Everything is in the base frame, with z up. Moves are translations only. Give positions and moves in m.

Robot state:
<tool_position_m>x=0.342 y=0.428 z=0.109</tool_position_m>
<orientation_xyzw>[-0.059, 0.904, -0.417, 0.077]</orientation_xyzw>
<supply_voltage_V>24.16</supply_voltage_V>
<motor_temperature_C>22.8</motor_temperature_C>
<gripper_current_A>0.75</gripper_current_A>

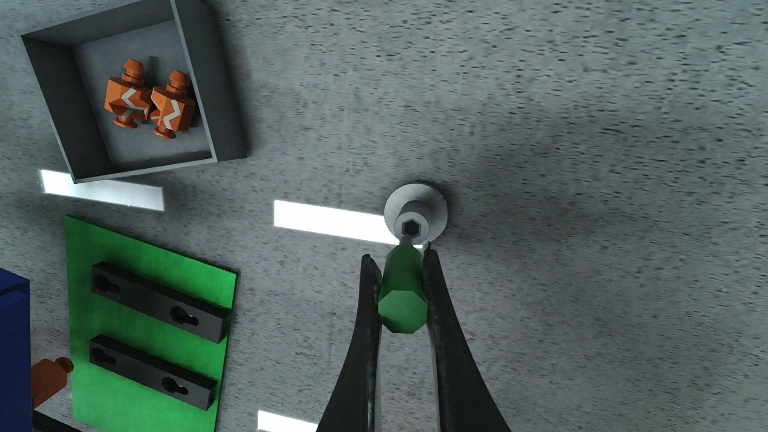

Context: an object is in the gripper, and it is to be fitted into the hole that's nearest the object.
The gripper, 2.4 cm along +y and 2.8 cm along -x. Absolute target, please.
x=0.314 y=0.452 z=0.109
